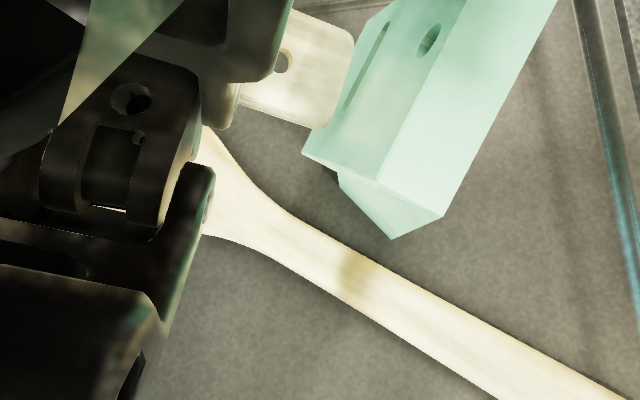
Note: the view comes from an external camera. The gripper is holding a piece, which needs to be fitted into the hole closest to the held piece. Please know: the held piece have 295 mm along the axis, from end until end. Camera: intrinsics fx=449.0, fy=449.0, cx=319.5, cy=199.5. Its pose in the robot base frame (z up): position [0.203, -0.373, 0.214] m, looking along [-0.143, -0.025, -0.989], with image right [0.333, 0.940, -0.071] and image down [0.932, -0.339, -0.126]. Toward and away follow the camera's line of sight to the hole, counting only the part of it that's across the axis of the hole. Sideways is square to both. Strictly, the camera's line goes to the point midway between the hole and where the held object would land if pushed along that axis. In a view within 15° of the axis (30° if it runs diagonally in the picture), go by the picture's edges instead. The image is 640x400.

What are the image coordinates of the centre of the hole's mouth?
[365, 67]

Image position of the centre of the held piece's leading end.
[341, 84]

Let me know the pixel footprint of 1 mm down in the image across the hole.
3.9

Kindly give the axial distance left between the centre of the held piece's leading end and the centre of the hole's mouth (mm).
4 mm

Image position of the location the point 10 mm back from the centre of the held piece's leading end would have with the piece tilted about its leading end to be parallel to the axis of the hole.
[308, 66]

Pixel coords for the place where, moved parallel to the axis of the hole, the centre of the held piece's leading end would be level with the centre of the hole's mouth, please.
[353, 91]

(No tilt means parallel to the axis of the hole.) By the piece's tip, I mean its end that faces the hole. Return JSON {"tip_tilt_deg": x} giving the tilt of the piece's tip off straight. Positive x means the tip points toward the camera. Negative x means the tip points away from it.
{"tip_tilt_deg": -7}

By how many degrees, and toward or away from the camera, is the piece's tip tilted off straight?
7 degrees, away from the camera.

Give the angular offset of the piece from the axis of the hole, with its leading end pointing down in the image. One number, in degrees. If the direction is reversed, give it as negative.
-8

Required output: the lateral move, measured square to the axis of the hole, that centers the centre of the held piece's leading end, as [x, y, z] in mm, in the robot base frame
[-5.2, 5.3, 0.4]

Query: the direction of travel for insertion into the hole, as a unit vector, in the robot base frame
[0.65, 0.66, -0.37]

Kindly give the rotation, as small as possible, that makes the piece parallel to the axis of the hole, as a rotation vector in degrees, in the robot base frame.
[0, -5, -10]

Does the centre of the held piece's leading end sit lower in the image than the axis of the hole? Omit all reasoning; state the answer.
Yes

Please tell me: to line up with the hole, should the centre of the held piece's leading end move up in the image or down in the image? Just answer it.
Up
